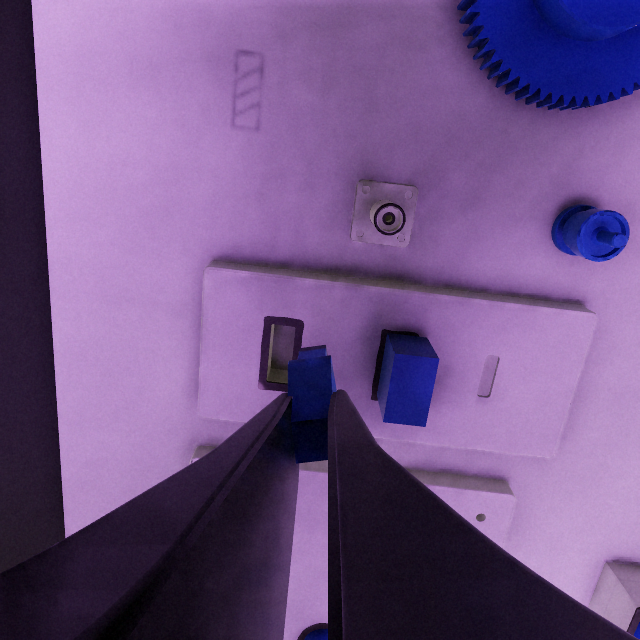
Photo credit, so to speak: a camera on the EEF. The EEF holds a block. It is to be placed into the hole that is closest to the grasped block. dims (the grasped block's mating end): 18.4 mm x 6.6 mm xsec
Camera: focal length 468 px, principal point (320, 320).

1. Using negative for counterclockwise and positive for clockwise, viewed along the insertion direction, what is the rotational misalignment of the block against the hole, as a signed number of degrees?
-16°

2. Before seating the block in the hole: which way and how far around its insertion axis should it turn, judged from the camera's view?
clockwise 16°

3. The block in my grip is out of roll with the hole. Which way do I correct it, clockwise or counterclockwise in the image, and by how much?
Clockwise, by 16°.

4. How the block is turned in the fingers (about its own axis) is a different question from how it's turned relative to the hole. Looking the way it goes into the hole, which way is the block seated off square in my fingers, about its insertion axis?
Counterclockwise

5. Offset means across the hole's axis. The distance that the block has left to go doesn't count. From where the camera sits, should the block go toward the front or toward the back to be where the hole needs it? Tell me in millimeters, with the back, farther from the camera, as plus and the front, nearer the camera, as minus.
+6 mm

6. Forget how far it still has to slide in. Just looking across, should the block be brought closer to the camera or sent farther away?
farther away

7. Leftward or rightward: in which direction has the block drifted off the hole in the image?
Rightward

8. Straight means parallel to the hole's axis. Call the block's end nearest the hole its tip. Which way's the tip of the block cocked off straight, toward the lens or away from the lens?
Toward
